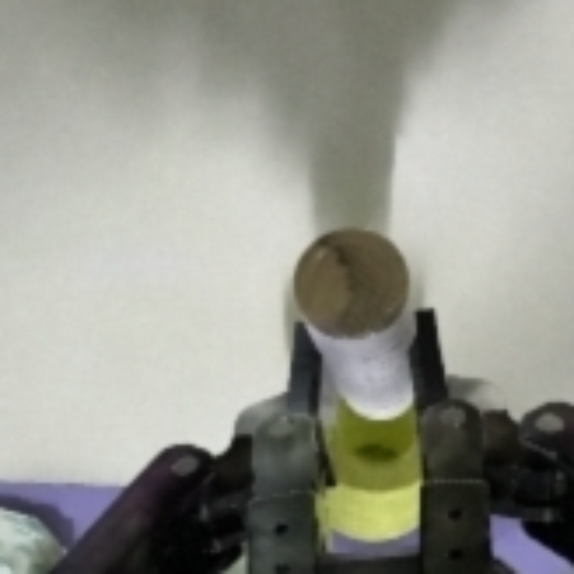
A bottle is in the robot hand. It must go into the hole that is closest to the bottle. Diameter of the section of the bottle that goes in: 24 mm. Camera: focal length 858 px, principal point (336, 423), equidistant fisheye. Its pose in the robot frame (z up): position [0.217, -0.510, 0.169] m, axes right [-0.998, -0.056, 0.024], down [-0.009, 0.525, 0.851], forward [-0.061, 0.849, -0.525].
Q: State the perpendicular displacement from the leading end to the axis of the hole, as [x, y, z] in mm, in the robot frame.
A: [0.3, 0.0, 0.2]
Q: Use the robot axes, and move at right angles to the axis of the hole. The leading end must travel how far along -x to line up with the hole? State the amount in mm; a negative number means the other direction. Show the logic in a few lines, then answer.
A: Move right ≈ -0.3 mm, along [-0.99, -0.06, 0.10]
Move to the far side ≈ -0.2 mm, along [-0.10, -0.01, -0.99]
x: -0.3 × -0.99 + -0.2 × -0.1 = 0.3 mm
Answer: -0.3
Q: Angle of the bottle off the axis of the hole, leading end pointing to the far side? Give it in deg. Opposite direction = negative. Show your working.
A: If it were straight, the bottle would be seen about 34° from end-on
It's seen about 17° from end-on
Its rear end leans 34 - 17 = 17° to the near side, so its leading end points to the far side
Answer: 17
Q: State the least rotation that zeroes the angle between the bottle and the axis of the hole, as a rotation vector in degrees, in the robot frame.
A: [17, 1, -7]
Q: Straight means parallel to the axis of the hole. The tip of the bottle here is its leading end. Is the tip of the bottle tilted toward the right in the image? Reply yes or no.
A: yes
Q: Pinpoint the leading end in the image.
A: (380, 385)
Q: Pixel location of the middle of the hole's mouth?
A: (376, 427)
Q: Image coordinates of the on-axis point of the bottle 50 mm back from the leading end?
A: (363, 322)
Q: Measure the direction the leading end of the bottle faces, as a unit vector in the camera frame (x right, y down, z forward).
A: [0.13, 0.24, 0.96]
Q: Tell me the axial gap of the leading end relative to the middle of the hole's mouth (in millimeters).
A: 22.6 mm
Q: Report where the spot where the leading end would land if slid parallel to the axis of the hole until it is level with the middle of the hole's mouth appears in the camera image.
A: (377, 427)
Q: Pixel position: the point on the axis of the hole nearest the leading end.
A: (379, 385)
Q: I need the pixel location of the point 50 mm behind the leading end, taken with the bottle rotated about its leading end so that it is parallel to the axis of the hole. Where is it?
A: (387, 265)
